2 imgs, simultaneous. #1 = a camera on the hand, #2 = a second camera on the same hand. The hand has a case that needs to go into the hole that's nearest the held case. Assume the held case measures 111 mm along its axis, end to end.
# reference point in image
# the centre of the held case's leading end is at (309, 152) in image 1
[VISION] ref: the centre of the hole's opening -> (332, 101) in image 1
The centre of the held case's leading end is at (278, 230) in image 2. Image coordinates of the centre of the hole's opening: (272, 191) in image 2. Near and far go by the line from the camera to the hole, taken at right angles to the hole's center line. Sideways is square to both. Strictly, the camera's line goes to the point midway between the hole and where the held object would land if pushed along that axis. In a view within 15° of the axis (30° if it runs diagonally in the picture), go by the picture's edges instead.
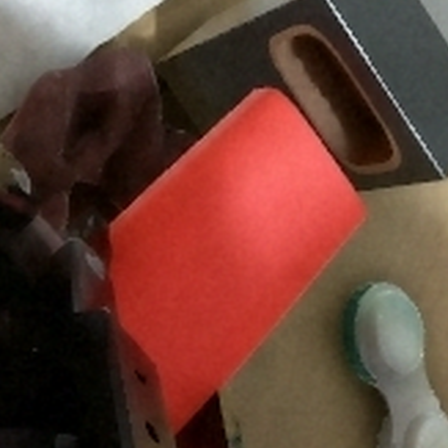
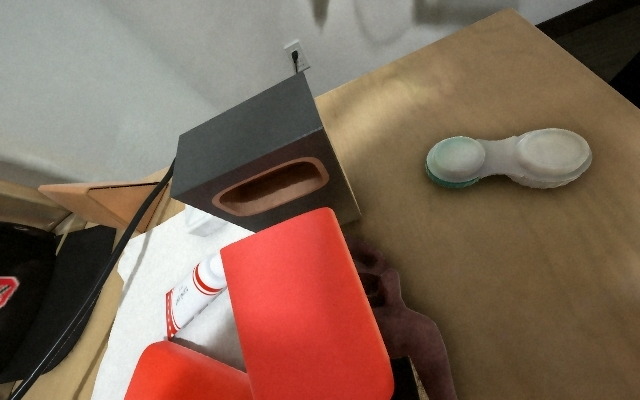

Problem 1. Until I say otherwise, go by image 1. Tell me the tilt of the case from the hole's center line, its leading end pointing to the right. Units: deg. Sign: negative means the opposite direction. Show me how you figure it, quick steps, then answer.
Leading end at (309, 152)
50 mm back along its center line: (157, 311)
If it were straight, that would be at (180, 314)
The difference has a component of 20.0 px to the left
At about 4.95 px/mm, that's 20.0 / 4.95 = 4.0 mm
Its rear end leans asin(4.0 / 50) = 5° that way, so its leading end points to the right
Final answer: 5
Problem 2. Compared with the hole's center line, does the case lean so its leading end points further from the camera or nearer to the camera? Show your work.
If it were straight, the case would be seen about 54° from end-on
It's seen about 70° from end-on
Its rear end leans 70 - 54 = 16° further from the camera, so its leading end points nearer to the camera
Final answer: nearer
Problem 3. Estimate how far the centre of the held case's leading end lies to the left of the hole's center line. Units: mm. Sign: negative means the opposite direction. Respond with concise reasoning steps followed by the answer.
Leading end at (309, 152), hole at (332, 101)
Gap along the axis ≈ 19.9 mm
Pushed straight in, it lands at (346, 105)
Its miss has a component of 12.7 px to the right
Scale that way ≈ 3.69 px/mm
Offset = 12.7 / 3.69 = 3.4 mm
Final answer: -3.4
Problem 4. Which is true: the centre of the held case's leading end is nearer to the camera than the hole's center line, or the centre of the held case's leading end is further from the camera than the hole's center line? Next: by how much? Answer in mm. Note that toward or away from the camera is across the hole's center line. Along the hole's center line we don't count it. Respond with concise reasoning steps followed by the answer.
Image 1: leading end at (309, 152), hole at (332, 101)
Image 2: leading end at (278, 230), hole at (272, 191)
Let g be the gap along the axis, d the offset away from image 1's camera, and s the offset to the right in image 1
s ≈ 3.5 mm
In image 1 it looks 13.5 mm out along the axis: 0.77 g + 0.64 d - 0.01 s = 13.5
In image 2 it looks 0.1 mm across the axis (right is positive): 0.77 d + 0.63 s = 0.1
Solving: g = 19.9 mm, d = -2.7 mm
Final answer: 2.7 mm nearer
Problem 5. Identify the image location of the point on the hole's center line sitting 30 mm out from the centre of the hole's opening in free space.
(273, 173)
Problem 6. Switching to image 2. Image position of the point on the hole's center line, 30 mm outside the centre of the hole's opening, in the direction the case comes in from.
(282, 261)
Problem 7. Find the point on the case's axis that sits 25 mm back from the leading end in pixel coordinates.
(300, 303)
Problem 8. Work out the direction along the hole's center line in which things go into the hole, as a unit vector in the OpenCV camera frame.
[-0.23, -0.84, 0.48]
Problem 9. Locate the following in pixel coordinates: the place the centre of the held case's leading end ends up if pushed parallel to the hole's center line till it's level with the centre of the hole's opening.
(271, 184)
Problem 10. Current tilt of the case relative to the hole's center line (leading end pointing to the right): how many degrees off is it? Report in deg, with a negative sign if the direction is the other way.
-9
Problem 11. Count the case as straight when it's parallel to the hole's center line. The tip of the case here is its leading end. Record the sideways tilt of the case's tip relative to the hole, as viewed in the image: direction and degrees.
Left, 9°
